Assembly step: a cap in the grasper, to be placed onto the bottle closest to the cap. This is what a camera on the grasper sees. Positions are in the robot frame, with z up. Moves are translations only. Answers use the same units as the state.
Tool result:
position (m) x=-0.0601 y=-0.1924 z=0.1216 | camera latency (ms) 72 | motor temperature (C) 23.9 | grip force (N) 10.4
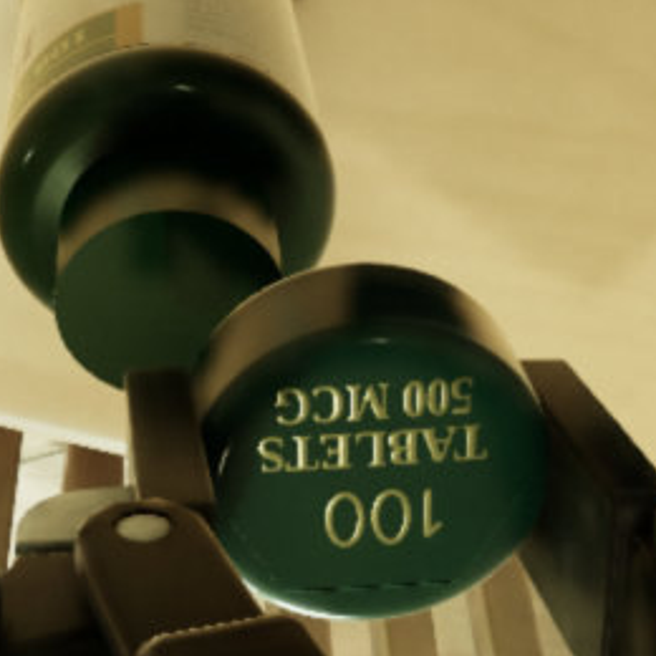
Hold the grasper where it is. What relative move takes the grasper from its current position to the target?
x=0.0000 y=0.0000 z=0.0000
